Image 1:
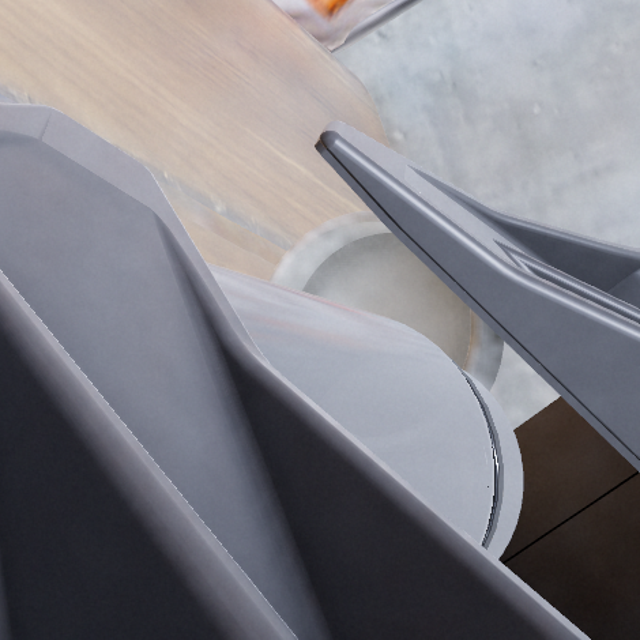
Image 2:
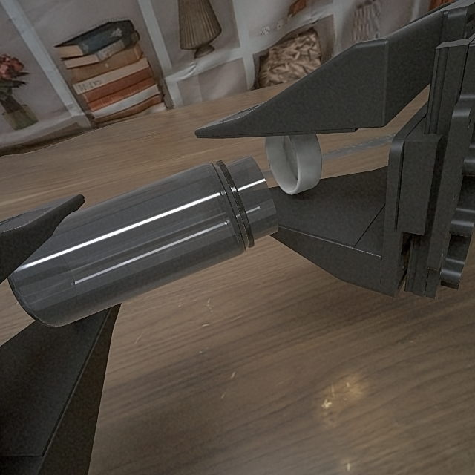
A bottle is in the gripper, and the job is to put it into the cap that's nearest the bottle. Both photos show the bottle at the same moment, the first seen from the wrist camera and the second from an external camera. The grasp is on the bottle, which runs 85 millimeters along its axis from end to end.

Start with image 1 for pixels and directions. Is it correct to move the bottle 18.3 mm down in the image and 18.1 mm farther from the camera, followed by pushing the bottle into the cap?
Not yet. That move goes the wrong way. Tilt the bottle's back end 5.6 deg closer to the camera, pivoting on its leading end. Shift the bottle 18.3 mm up in the image and 18.1 mm farther from the camera. Then push it straight in.
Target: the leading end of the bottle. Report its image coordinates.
[403, 475]
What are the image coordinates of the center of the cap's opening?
[361, 327]
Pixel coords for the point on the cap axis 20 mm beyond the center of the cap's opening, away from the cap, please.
[302, 307]
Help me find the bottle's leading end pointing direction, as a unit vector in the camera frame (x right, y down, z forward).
[0.64, 0.19, 0.74]
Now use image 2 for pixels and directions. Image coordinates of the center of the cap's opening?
[279, 157]
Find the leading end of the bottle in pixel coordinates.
[261, 194]
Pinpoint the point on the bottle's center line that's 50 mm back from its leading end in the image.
[135, 243]
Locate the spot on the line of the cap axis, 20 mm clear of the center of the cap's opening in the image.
[239, 171]
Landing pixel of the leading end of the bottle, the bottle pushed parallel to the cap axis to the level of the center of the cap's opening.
[309, 178]
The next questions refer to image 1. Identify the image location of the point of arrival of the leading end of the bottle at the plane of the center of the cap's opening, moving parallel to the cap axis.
[457, 479]
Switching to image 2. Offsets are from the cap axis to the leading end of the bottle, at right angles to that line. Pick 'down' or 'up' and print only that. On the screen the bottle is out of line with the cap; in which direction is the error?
down
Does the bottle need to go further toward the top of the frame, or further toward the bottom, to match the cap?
Further toward the top
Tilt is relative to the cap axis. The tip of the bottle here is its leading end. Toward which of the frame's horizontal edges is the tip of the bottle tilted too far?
Toward the top edge
